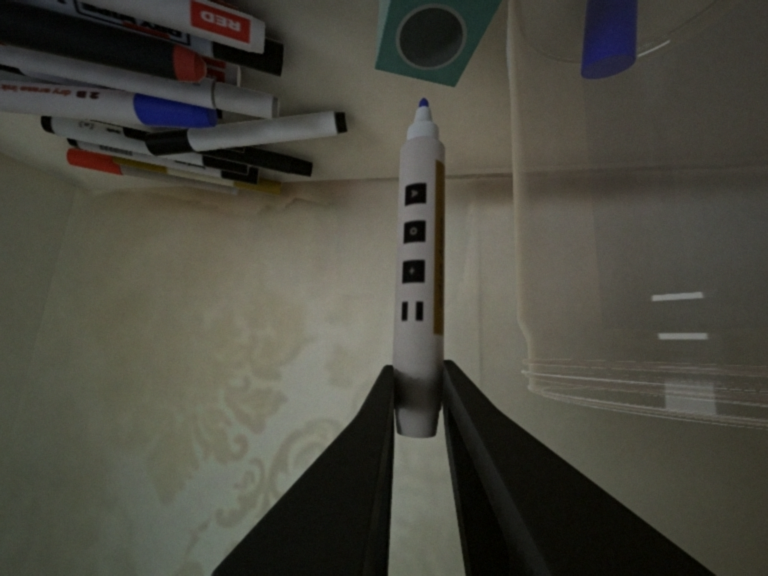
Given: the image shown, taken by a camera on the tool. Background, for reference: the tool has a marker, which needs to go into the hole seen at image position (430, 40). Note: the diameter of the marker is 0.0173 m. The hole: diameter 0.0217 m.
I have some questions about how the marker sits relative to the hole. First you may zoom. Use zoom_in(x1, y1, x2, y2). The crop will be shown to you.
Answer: zoom_in(260, 0, 580, 320)
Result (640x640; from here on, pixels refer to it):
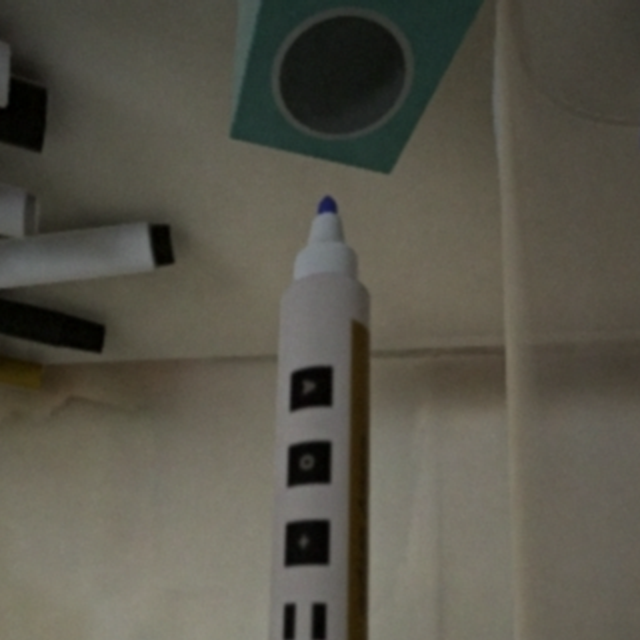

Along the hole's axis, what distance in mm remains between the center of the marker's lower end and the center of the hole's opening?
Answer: 6.0 mm

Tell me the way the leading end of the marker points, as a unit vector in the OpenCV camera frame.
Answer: [0.04, -0.98, 0.21]

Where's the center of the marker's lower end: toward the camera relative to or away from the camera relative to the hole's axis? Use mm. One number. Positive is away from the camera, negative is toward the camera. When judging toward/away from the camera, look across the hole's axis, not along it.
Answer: 19.6

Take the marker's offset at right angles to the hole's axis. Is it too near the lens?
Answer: No

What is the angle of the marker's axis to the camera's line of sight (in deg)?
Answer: 48 degrees

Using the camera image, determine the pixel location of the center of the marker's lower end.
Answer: x=327, y=197

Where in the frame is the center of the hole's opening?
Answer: x=341, y=80

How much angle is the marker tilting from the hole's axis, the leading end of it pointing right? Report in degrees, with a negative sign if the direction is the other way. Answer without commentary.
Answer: 0

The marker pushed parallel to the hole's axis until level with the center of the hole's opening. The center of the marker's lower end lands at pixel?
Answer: x=328, y=172

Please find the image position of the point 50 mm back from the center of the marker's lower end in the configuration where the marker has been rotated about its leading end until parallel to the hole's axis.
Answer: x=320, y=429
